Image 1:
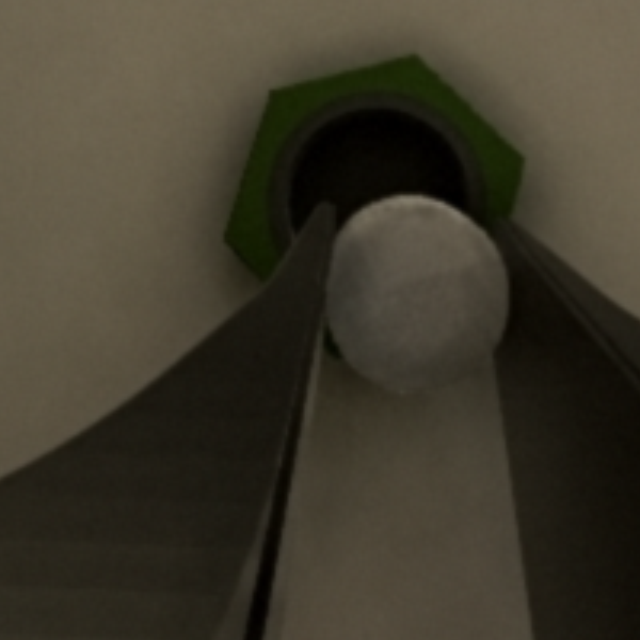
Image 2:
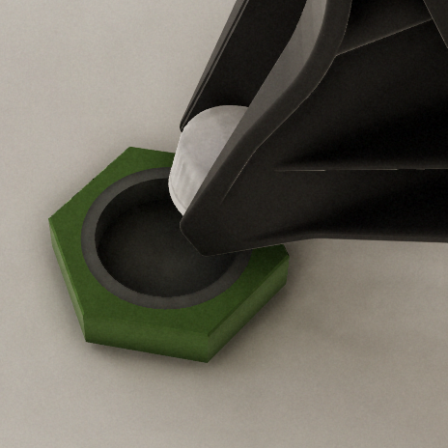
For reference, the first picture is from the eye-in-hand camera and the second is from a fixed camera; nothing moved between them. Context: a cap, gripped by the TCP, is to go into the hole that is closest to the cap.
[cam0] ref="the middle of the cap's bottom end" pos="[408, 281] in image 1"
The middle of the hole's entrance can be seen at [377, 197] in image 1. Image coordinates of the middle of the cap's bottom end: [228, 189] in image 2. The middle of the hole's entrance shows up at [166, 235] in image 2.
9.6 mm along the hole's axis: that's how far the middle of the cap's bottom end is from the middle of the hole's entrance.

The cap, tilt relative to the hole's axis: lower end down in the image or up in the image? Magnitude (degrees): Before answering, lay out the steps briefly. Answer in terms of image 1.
Lower end at [408, 281]
10 mm back along its center line: [415, 293]
If it were straight, that would be at [412, 281]
The difference has a component of 12.6 px down in the image
At about 6.73 px/mm, that's 12.6 / 6.73 = 1.9 mm
Its top leans asin(1.9 / 10) = 11° that way, so its lower end points up in the image
Answer: 11 degrees up

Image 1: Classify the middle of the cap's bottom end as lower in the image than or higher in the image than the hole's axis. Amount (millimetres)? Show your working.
Lower end at [408, 281], hole at [377, 197]
Gap along the axis ≈ 9.6 mm
Pushed straight in, it lands at [406, 280]
Its miss has a component of 82.9 px down in the image
Scale that way ≈ 5.6 px/mm
Offset = 82.9 / 5.6 = 14.8 mm
Answer: 14.8 mm lower
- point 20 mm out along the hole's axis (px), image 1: [378, 185]
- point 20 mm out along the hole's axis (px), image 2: [166, 184]
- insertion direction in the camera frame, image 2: [0.06, 0.53, 0.85]
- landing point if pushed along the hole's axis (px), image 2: [227, 214]

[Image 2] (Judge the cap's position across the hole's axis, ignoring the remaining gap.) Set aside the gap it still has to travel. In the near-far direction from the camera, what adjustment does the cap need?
Move it nearer the camera.
